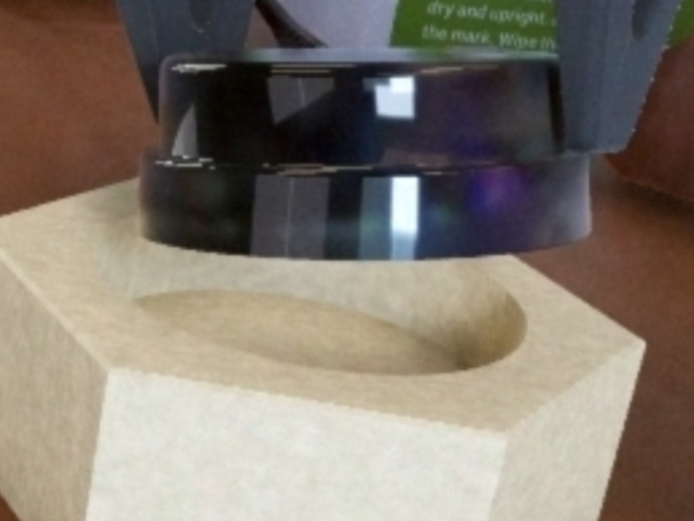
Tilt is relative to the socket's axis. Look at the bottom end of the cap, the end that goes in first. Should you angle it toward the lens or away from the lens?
away
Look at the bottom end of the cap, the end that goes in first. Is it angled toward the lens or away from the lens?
toward
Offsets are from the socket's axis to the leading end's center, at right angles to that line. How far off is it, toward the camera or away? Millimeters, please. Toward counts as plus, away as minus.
+9.2 mm
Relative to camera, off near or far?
Near
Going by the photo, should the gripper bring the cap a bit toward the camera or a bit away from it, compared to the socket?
A bit away from the camera, 9.2 mm.
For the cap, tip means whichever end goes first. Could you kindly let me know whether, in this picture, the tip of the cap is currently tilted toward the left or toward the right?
The tip is tilted toward the right.
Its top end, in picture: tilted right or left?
left
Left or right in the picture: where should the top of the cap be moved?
Right
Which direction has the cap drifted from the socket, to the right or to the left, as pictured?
It has drifted to the right.
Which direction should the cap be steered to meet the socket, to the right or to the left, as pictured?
It should be steered to the left.
